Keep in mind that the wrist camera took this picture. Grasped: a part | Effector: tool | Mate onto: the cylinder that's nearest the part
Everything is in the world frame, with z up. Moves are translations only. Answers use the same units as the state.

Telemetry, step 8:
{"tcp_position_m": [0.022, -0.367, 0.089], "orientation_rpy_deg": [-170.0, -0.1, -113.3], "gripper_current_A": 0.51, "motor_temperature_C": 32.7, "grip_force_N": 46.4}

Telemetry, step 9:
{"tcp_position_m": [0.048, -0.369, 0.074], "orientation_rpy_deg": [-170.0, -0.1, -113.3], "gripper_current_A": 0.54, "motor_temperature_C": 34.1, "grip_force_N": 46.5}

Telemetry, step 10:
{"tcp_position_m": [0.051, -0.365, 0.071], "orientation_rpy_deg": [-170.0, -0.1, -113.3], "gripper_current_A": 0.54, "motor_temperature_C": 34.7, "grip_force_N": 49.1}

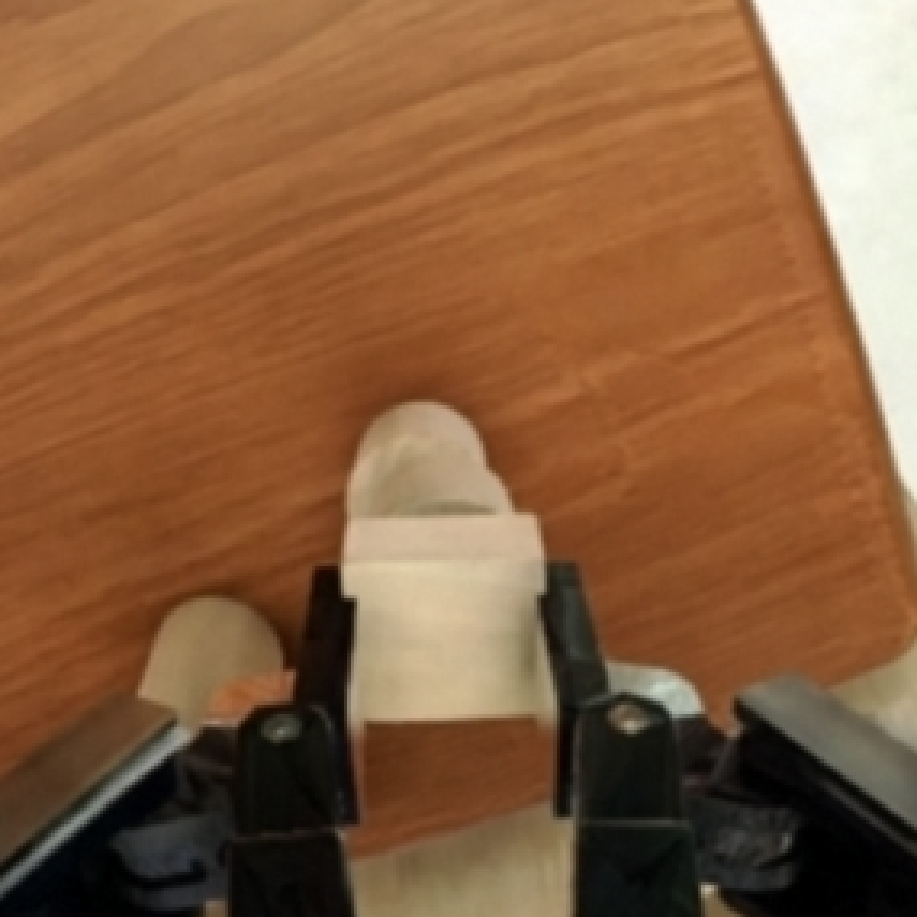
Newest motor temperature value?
34.7 C
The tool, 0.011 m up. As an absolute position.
[0.051, -0.365, 0.082]
